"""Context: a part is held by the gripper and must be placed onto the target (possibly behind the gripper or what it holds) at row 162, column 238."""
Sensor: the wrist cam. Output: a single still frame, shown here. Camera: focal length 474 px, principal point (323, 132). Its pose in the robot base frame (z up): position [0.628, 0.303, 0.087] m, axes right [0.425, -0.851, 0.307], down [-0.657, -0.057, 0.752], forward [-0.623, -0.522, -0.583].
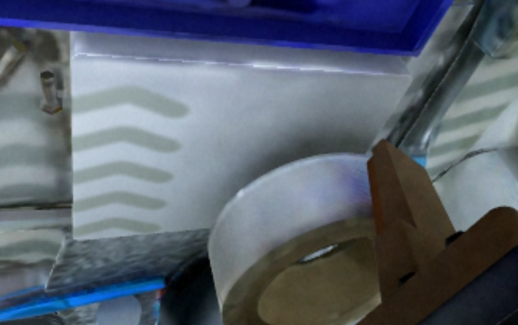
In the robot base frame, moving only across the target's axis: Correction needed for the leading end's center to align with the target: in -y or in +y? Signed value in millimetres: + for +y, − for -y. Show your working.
Move right ≈ -12.4 mm, along [0.50, -0.86, 0.00]
Move away from the camera ≈ -16.8 mm, along [-0.86, -0.50, 0.00]
y: -12.4 × -0.86 + -16.8 × -0.5 = 19.1 mm
Answer: 19.1
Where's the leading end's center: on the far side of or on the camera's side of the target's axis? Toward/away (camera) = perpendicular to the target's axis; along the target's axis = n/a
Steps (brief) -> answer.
Leading end at (307, 223), target at (238, 162)
Gap along the axis ≈ 14.0 mm
Pushed straight on, it lands at (293, 181)
Its miss has a component of 34.1 px away from the camera
Scale that way ≈ 2.03 px/mm
Offset = 34.1 / 2.03 = 16.8 mm
Answer: far side
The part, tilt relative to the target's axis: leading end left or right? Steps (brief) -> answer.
Leading end at (307, 223)
10 mm back along its center line: (319, 254)
If it were straight, that would be at (318, 257)
The difference has a component of 1.5 px right
At about 3.9 px/mm, that's 1.5 / 3.9 = 0.4 mm
Its tail end leans asin(0.4 / 10) = 2° that way, so its leading end points left
Answer: left
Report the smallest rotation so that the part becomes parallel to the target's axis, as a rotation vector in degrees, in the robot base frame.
[2, -7, 0]
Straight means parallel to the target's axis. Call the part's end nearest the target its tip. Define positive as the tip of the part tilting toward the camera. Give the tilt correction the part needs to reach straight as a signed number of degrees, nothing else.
7
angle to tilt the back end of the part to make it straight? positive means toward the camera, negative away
-7°
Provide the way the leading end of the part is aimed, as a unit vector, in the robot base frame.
[-0.13, -0.03, -0.99]
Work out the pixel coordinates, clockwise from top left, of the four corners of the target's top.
(68, 53), (418, 76), (326, 217), (71, 242)
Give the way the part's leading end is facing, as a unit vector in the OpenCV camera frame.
[-0.33, -0.66, 0.67]
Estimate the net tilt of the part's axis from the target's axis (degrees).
8°
